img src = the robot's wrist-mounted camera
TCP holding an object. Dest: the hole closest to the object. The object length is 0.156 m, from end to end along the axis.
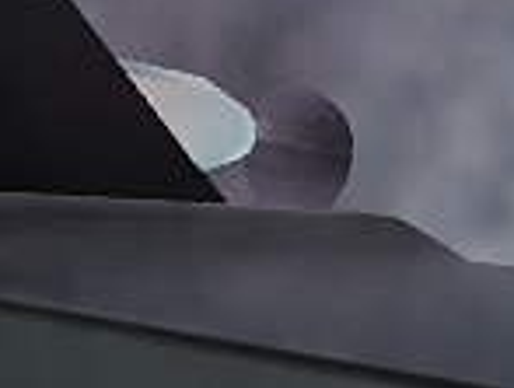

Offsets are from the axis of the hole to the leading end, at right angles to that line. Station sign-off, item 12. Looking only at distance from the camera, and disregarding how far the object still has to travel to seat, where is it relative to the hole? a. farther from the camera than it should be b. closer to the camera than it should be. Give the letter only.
a

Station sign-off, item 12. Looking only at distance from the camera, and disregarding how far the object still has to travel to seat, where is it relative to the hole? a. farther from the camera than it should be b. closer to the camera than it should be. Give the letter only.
a

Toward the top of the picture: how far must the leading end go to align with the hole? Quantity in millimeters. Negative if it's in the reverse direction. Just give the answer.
-0.4

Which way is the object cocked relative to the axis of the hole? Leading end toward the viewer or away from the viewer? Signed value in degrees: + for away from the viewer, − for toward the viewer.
+2
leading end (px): [235, 132]
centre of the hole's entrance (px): [297, 149]
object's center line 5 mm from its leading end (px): [192, 123]
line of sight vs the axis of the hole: 42 degrees

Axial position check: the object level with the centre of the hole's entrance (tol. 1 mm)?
no
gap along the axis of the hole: 4.5 mm
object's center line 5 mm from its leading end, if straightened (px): [190, 123]
